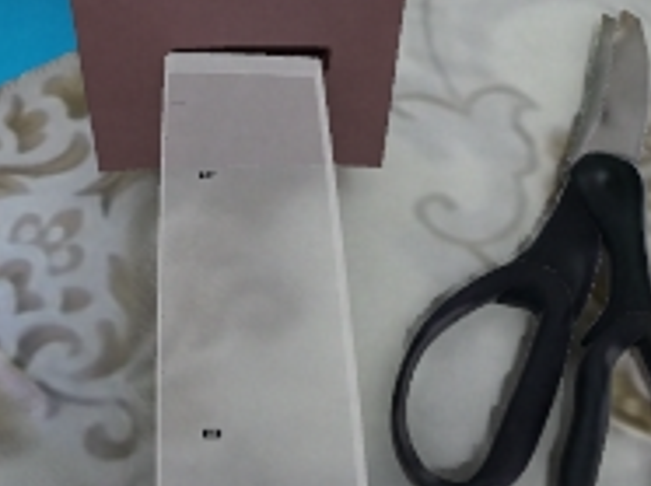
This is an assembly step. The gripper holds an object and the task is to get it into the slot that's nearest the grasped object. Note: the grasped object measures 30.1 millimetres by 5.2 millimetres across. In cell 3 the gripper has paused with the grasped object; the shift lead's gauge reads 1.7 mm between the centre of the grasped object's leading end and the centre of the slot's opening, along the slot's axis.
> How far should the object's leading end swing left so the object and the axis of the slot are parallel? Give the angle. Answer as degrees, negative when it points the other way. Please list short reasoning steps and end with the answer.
Leading end at [242, 63]
50 mm back along its center line: [250, 247]
If it were straight, that would be at [242, 216]
The difference has a component of 7.3 px right
At about 6.19 px/mm, that's 7.3 / 6.19 = 1.2 mm
Its back end leans asin(1.2 / 50) = 1° that way, so its leading end points left
Final answer: -1
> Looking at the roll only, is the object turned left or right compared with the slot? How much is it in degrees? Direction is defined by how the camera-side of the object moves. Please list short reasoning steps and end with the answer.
Across its leading end, its midline runs from [165, 62] to [318, 67]
Matched to the slot, that would run from [165, 66] to [319, 62]
So it's rolled about 5° right
Final answer: 5° right
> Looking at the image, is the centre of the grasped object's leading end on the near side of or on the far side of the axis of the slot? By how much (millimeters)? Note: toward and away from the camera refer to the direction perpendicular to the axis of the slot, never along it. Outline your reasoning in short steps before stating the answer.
Leading end at [242, 63], slot at [251, 58]
Gap along the axis ≈ 1.7 mm
Pushed straight in, it lands at [242, 59]
Its miss has a component of 0.5 px to the far side
Scale that way ≈ 4.01 px/mm
Offset = 0.5 / 4.01 = 0.1 mm
Final answer: 0.1 mm to the far side
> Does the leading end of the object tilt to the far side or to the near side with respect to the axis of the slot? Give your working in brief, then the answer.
Leading end at [242, 63]
50 mm back along its center line: [250, 247]
If it were straight, that would be at [242, 216]
The difference has a component of 32.3 px to the far side
At about 4.41 px/mm, that's 32.3 / 4.41 = 7.3 mm
Its back end leans asin(7.3 / 50) = 8° that way, so its leading end points to the near side
Final answer: near side
